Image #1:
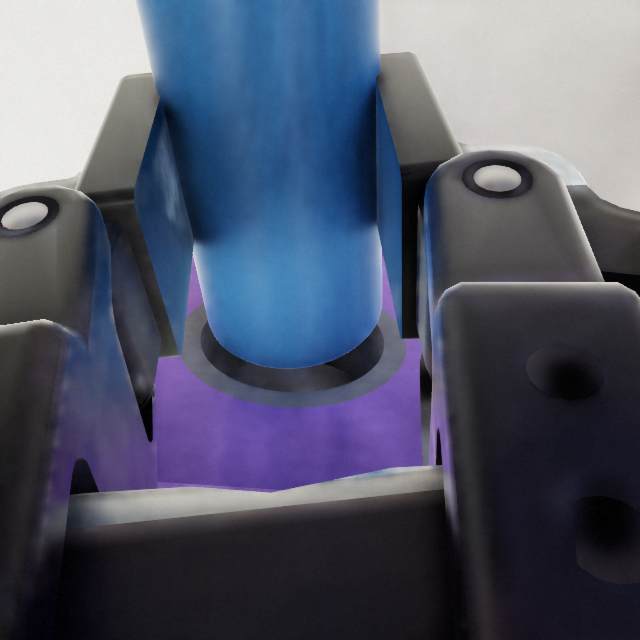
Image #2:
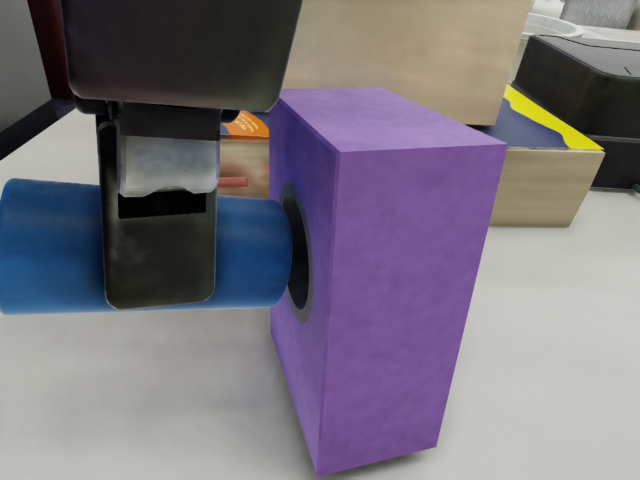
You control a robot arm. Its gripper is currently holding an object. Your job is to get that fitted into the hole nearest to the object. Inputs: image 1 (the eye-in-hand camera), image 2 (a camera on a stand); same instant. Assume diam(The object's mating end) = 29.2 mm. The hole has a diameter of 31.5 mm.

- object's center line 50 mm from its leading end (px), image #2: (60, 247)
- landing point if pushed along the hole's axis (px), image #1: (294, 337)
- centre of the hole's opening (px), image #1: (292, 336)
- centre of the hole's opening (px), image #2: (293, 252)
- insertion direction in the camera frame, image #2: [0.96, -0.10, 0.28]
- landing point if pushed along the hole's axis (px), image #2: (293, 251)
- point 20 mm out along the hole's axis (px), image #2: (219, 260)
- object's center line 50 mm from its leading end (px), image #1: (260, 4)
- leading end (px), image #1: (295, 308)
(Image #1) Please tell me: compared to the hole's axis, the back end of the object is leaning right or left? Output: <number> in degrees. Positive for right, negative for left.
-7
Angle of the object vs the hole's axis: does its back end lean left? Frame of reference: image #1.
yes
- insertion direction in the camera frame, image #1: [-0.05, 0.85, 0.52]
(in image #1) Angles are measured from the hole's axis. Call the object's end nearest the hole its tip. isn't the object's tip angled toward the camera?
no
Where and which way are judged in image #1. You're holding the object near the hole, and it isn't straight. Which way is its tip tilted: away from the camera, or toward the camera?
away
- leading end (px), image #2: (272, 253)
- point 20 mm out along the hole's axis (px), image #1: (297, 230)
